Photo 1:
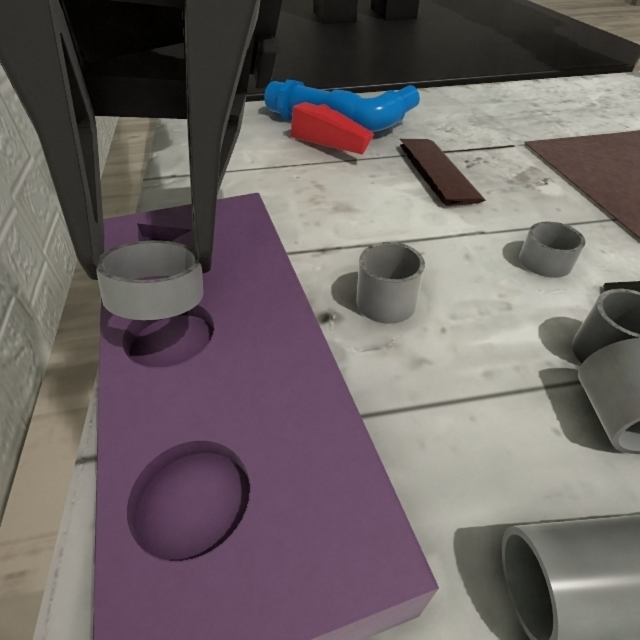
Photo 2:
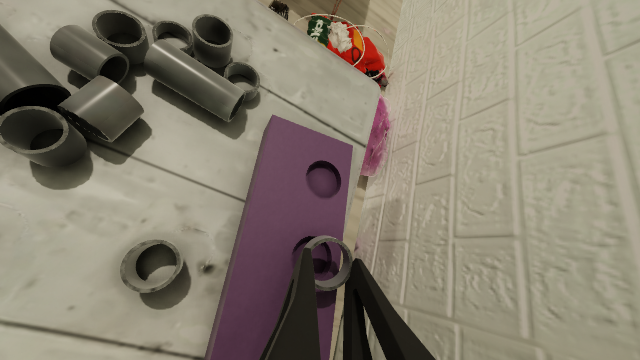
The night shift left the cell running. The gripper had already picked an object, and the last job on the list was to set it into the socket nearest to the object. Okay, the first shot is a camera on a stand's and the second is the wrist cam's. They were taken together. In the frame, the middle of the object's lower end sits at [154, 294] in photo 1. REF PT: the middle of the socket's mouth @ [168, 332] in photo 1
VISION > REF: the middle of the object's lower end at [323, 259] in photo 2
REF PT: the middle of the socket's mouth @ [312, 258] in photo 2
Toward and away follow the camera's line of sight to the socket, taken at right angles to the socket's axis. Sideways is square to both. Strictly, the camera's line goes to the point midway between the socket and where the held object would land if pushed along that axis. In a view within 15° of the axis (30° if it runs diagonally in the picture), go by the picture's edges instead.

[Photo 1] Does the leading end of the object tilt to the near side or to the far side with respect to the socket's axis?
Near side
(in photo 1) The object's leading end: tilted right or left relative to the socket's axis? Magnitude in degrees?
Left, 11.1°
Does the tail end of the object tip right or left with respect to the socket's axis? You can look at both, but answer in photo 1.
Right
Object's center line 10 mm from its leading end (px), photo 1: [150, 263]
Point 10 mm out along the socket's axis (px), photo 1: [160, 309]
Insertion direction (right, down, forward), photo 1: [0.01, 0.70, 0.72]
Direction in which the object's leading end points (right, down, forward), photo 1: [-0.09, 0.84, 0.53]
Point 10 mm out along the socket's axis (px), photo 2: [319, 259]
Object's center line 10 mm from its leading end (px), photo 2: [328, 263]
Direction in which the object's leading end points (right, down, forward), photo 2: [-0.24, 0.10, 0.96]
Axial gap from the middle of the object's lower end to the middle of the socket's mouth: 0.0161 m
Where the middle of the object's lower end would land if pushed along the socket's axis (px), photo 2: [312, 258]
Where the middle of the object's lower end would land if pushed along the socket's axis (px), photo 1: [168, 332]
